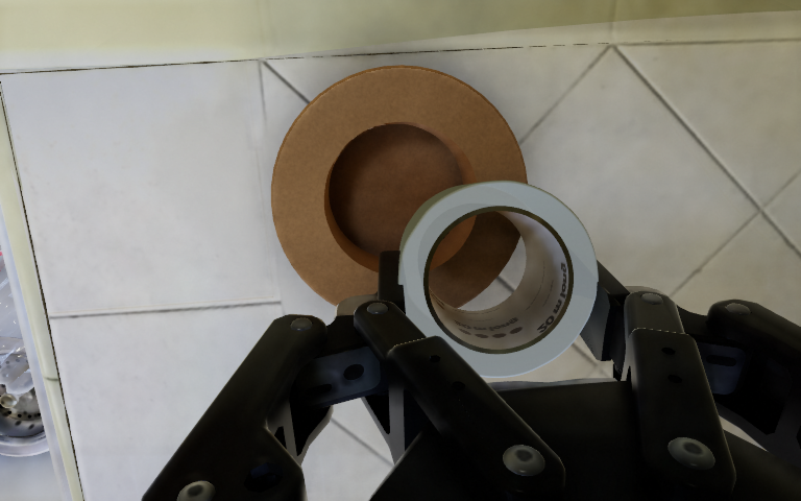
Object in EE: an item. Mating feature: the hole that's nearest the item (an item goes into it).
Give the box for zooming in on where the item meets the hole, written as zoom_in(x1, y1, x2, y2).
zoom_in(240, 50, 690, 500)
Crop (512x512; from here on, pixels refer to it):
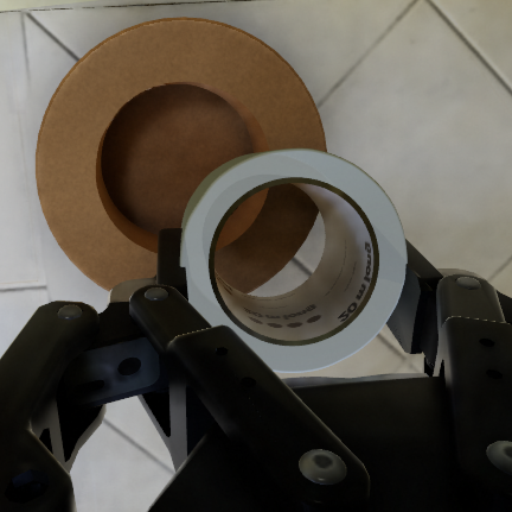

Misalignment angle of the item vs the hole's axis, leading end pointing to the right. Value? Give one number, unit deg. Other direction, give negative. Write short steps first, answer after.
Leading end at (265, 238)
30 mm back along its center line: (281, 252)
If it were straight, that would be at (289, 264)
The difference has a component of 8.3 px to the left
At about 3.5 px/mm, that's 8.3 / 3.5 = 2.4 mm
Its rear end leans asin(2.4 / 30) = 5° that way, so its leading end points to the right
=> 5

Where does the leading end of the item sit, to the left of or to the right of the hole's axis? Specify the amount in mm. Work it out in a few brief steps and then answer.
Leading end at (265, 238), hole at (184, 172)
Gap along the axis ≈ 5.8 mm
Pushed straight in, it lands at (261, 234)
Its miss has a component of 78.6 px to the right
Scale that way ≈ 2.94 px/mm
Offset = 78.6 / 2.94 = 26.7 mm
=> 26.7 mm right

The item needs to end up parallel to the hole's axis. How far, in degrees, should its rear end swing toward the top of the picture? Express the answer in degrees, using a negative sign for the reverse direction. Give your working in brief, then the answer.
Leading end at (265, 238)
30 mm back along its center line: (281, 252)
If it were straight, that would be at (289, 264)
The difference has a component of 11.8 px toward the top of the picture
At about 3.44 px/mm, that's 11.8 / 3.44 = 3.4 mm
Its rear end leans asin(3.4 / 30) = 7° that way, so its leading end points toward the bottom of the picture
=> -7

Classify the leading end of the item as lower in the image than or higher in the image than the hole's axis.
lower

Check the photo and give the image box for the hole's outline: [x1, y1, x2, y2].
[96, 82, 270, 257]

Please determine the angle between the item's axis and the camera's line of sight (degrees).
11

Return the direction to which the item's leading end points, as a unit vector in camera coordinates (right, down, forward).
[0.00, -0.11, 0.99]

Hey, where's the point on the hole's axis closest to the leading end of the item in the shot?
(185, 174)
